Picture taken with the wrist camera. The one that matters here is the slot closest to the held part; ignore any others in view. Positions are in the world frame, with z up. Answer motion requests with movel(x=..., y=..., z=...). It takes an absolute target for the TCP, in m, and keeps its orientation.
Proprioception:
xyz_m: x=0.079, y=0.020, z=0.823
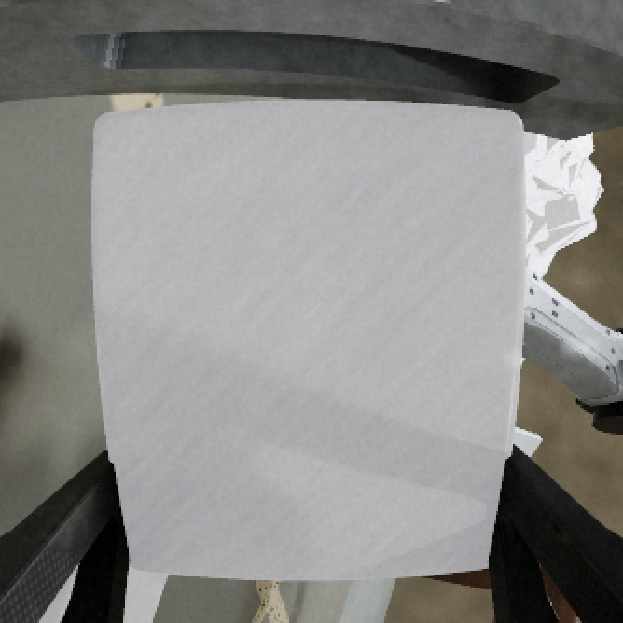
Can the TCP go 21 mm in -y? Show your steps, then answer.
Now at x=0.079, y=0.020, z=0.823
Move by x=0.000, y=-0.021, z=0.000
x: 0.079 + 0.000 = 0.079
y: 0.020 - 0.021 = -0.001
z: 0.823 + 0.000 = 0.823
=> movel(x=0.079, y=-0.001, z=0.823)
